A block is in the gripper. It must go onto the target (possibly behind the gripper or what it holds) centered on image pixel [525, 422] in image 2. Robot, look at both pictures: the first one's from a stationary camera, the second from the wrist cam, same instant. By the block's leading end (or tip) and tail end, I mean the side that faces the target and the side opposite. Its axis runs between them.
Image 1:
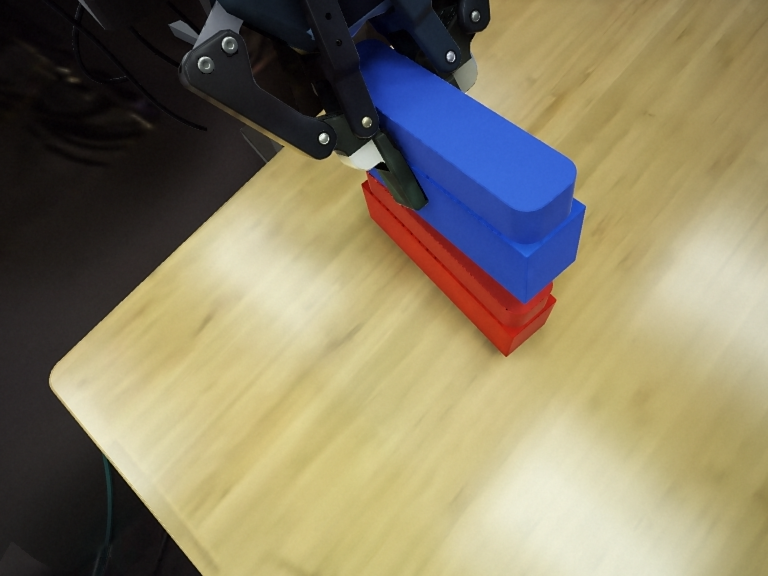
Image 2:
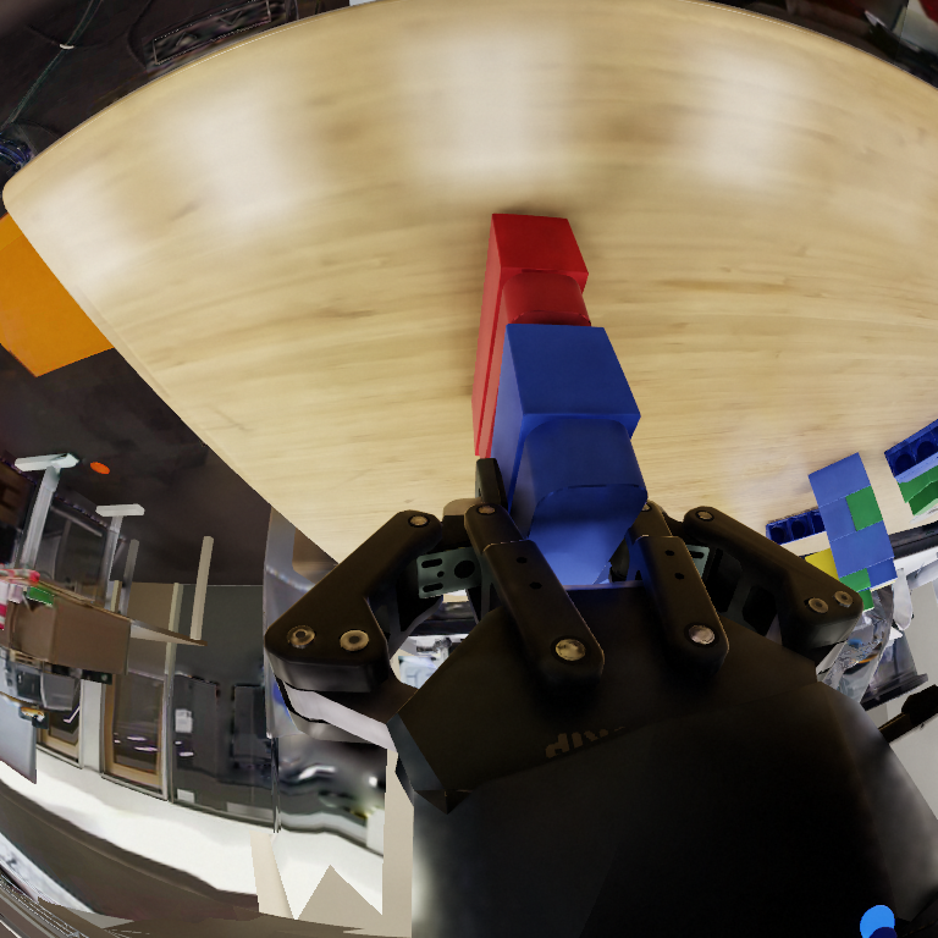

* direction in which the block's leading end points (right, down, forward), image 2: [-0.06, -0.80, 0.60]
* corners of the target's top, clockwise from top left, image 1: [357, 163], [397, 134], [561, 284], [517, 322]
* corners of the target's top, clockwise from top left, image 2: [510, 309], [599, 314], [532, 487], [479, 488]
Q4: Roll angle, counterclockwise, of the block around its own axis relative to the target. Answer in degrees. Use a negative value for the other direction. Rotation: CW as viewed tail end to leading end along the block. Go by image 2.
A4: 1
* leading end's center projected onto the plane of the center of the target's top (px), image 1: [451, 219]
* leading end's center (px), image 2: [529, 455]
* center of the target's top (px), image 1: [451, 219]
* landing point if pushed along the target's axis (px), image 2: [524, 421]
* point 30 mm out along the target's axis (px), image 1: [451, 186]
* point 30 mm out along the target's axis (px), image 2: [533, 486]
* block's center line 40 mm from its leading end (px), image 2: [543, 544]
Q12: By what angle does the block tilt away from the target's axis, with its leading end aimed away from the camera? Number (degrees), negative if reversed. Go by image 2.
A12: 8
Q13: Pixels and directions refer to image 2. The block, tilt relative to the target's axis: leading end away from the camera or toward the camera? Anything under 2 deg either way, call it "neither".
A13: away
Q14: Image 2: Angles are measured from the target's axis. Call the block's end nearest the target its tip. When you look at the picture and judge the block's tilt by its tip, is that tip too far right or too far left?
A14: The tip is too far left.
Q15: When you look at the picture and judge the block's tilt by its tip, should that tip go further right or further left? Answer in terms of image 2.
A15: The tip should go further right.
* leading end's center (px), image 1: [451, 202]
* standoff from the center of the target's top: 16.1 mm
